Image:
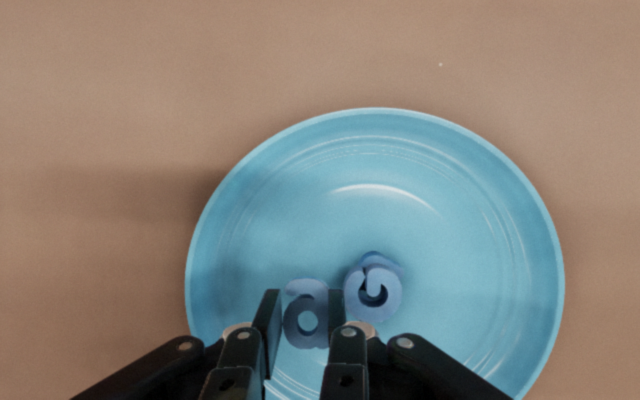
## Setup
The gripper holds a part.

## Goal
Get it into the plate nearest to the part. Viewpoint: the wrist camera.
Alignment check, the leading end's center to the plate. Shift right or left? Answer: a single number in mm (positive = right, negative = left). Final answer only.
32.0

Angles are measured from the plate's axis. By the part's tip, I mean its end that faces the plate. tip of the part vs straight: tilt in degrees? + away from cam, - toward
+14°
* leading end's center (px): [308, 309]
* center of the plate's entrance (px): [370, 300]
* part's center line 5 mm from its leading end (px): [307, 312]
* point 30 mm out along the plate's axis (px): [378, 330]
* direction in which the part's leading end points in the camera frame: [0.03, 0.10, 0.99]
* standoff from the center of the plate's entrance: 10.0 mm
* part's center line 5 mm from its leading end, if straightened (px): [307, 314]
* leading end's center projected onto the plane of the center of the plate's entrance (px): [309, 300]
